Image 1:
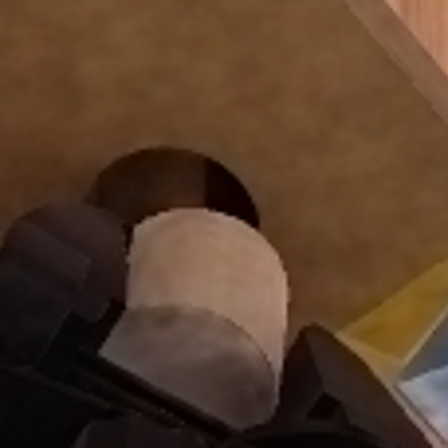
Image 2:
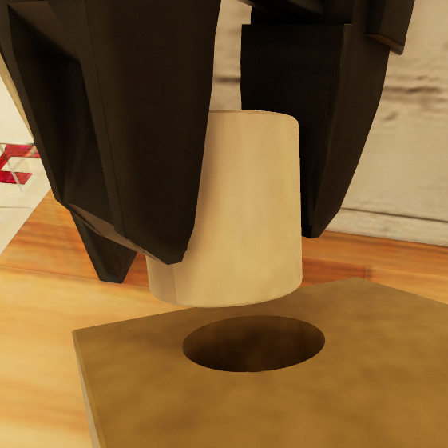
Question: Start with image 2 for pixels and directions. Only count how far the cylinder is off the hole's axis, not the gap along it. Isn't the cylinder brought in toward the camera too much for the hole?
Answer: Yes

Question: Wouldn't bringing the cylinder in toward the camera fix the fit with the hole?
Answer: No

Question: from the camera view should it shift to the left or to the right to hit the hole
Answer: to the right

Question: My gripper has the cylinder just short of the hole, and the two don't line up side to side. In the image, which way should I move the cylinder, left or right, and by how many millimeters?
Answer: Right, 4.8 mm

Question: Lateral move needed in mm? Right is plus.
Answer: 4.8 mm
